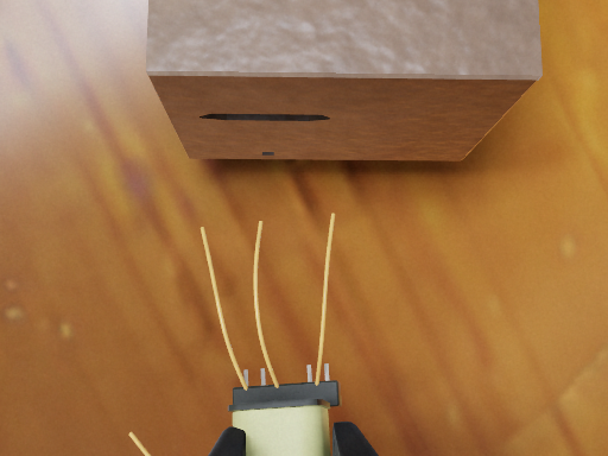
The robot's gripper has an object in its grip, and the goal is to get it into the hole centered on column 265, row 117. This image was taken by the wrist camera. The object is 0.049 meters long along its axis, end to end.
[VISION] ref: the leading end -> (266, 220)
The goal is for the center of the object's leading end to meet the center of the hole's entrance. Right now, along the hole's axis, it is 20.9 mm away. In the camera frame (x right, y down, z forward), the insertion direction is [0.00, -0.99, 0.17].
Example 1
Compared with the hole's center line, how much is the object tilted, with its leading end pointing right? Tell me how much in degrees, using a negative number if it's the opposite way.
-3
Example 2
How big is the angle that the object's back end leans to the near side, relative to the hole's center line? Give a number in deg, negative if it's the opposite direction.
+8
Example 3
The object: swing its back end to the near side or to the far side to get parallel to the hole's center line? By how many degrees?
far side, 8 deg
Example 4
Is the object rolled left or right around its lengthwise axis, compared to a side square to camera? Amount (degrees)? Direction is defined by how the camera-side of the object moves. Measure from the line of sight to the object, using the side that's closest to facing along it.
left, 11 deg
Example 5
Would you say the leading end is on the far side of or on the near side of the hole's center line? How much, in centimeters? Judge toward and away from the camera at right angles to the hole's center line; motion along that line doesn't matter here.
near side, 0.99 cm
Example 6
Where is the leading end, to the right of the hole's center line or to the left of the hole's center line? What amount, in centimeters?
right, 0.05 cm
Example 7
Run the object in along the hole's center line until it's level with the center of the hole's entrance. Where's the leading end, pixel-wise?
(268, 98)
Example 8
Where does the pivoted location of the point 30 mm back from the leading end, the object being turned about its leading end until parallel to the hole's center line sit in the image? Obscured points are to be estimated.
(264, 408)
